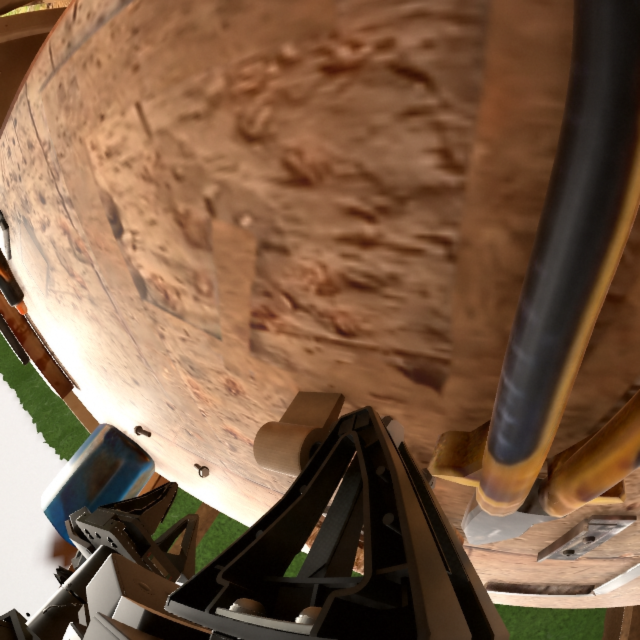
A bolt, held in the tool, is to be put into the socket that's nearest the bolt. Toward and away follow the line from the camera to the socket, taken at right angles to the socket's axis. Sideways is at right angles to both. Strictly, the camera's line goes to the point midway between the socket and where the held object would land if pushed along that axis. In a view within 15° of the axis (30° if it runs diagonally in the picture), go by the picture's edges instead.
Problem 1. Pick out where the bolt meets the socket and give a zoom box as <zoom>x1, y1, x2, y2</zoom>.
<zoom>280, 370, 420, 510</zoom>
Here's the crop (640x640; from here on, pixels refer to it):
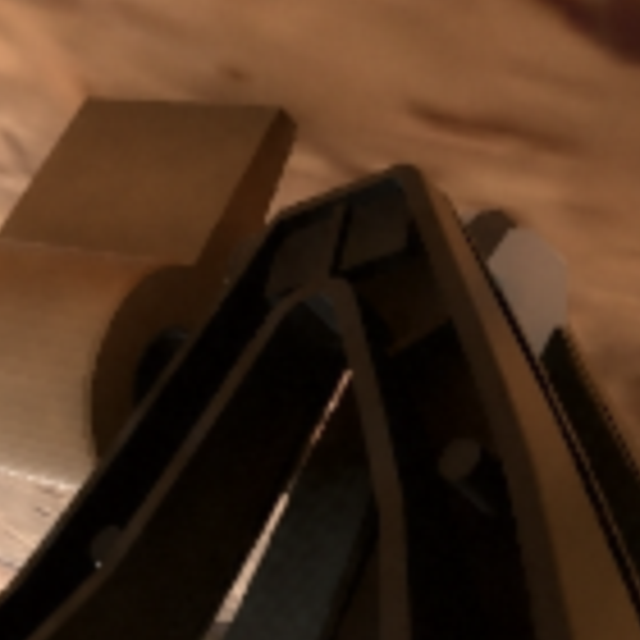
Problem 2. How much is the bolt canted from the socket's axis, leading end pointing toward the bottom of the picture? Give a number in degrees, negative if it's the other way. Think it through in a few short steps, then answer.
Leading end at [247, 273]
20 mm back along its center line: [464, 297]
If it were straight, that would be at [475, 294]
The difference has a component of 4.6 px toward the bottom of the picture
At about 13.48 px/mm, that's 4.6 / 13.48 = 0.3 mm
Its tail end leans asin(0.3 / 20) = 1° that way, so its leading end points toward the top of the picture
Answer: -1
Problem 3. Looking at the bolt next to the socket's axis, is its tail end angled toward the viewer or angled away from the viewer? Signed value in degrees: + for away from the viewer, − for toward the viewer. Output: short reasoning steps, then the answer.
Leading end at [247, 273]
20 mm back along its center line: [464, 297]
If it were straight, that would be at [475, 294]
The difference has a component of 9.5 px toward the viewer
At about 5.63 px/mm, that's 9.5 / 5.63 = 1.7 mm
Its tail end leans asin(1.7 / 20) = 5° that way, so its leading end points away from the viewer
Answer: -5
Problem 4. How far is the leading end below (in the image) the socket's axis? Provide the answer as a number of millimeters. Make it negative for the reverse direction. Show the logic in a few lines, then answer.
Leading end at [247, 273], socket at [169, 385]
Gap along the axis ≈ 0.3 mm
Pushed straight in, it lands at [244, 273]
Its miss has a component of 121.0 px toward the top of the picture
Scale that way ≈ 12.59 px/mm
Offset = 121.0 / 12.59 = 9.6 mm
Answer: -9.6
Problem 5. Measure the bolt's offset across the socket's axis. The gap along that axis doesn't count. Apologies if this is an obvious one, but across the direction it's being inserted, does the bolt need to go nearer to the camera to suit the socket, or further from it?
nearer
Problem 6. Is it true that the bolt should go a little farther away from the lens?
No
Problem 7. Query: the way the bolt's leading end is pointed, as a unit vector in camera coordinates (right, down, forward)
[-0.76, 0.11, 0.64]
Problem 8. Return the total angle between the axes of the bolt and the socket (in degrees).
5
